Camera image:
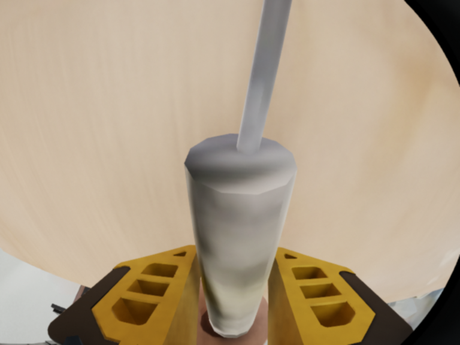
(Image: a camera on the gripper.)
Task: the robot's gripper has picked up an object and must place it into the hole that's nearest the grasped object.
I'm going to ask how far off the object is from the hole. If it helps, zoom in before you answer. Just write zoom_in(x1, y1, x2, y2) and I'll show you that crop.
zoom_in(150, 185, 310, 345)
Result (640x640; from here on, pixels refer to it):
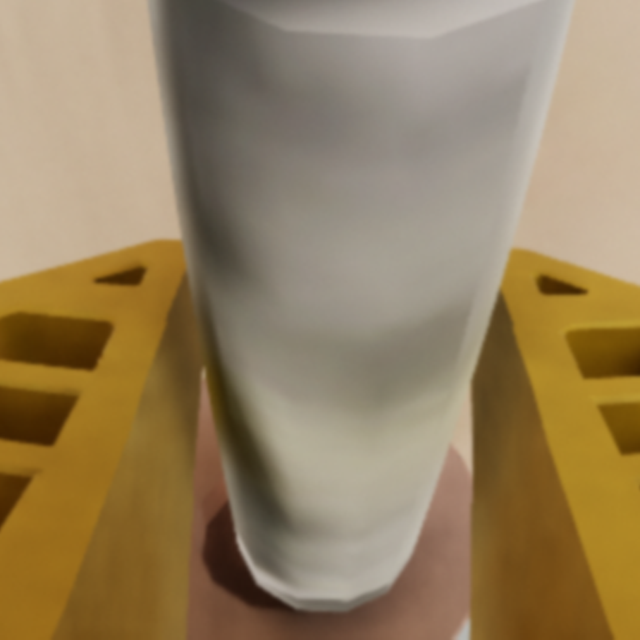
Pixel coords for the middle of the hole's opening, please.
(283, 531)
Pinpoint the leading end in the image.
(326, 533)
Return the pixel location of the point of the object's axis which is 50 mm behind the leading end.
(343, 397)
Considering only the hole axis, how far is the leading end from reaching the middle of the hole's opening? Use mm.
2.2 mm
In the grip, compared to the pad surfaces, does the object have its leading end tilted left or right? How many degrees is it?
left, 1°
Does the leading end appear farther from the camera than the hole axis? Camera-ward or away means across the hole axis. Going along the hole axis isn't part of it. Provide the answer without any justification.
no
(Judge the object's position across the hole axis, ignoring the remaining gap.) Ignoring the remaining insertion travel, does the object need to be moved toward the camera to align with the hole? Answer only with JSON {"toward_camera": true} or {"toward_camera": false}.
{"toward_camera": false}
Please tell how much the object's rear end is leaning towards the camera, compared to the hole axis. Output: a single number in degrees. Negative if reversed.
1
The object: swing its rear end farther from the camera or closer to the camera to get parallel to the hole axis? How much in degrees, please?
farther, 1°
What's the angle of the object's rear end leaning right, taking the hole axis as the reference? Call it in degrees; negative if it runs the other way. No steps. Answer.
1
